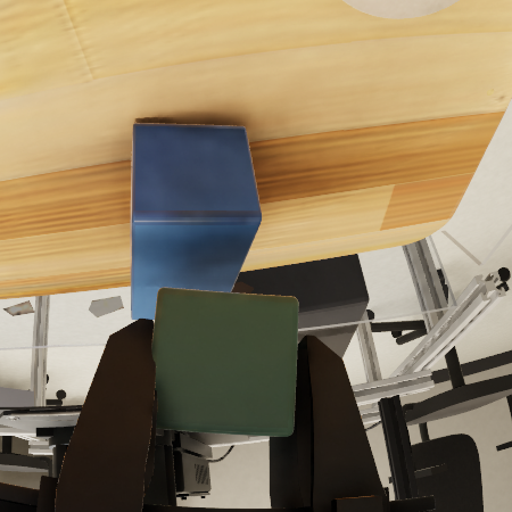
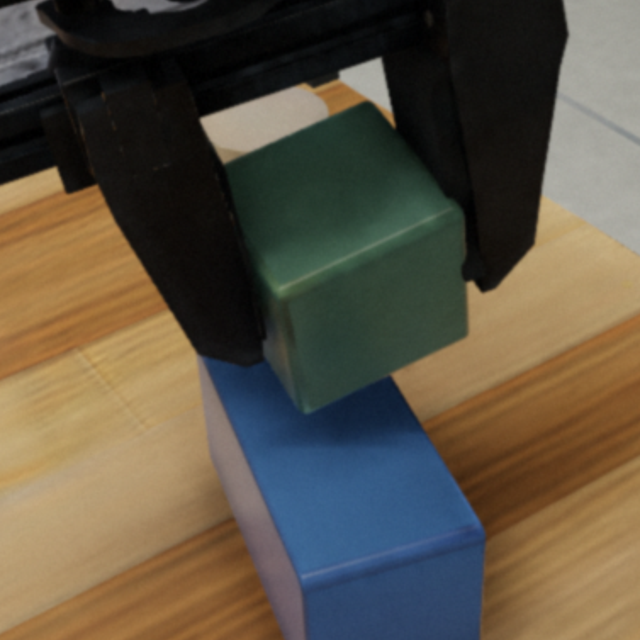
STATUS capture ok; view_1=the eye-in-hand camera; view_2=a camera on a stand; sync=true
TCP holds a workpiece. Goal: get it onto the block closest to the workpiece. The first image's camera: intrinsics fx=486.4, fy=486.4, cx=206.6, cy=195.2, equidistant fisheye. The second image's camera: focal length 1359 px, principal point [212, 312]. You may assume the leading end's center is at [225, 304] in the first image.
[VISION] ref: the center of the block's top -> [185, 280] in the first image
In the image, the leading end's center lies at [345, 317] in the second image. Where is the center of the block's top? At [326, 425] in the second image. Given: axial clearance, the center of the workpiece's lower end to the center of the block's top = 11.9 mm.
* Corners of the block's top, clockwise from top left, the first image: [131, 219], [264, 220], [220, 319], [130, 321]
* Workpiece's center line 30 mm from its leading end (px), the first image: [216, 430]
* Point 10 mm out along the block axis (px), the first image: [187, 315]
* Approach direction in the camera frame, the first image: [-0.09, -0.81, 0.58]
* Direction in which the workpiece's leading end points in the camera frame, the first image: [0.08, -0.90, 0.42]
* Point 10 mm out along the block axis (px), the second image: [323, 378]
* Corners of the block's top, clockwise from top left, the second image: [192, 338], [347, 299], [488, 530], [300, 583]
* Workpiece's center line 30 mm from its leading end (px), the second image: [326, 191]
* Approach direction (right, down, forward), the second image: [0.10, 0.79, 0.61]
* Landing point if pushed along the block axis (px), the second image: [348, 372]
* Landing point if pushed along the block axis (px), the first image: [220, 261]
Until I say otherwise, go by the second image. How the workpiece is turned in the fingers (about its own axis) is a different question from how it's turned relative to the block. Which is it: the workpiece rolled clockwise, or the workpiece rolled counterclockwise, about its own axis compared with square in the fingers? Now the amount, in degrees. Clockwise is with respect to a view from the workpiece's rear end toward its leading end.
Counterclockwise, 7°
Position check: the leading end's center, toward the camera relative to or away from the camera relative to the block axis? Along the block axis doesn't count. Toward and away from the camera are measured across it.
Away
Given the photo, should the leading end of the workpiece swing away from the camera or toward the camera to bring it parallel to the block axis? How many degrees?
Toward, 14°
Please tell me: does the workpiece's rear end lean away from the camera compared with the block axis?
No
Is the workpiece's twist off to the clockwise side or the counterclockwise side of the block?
counterclockwise
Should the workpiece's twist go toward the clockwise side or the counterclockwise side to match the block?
clockwise
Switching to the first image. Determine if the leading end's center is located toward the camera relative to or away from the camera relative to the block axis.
Toward
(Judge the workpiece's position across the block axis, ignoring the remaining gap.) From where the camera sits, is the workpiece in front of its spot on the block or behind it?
in front
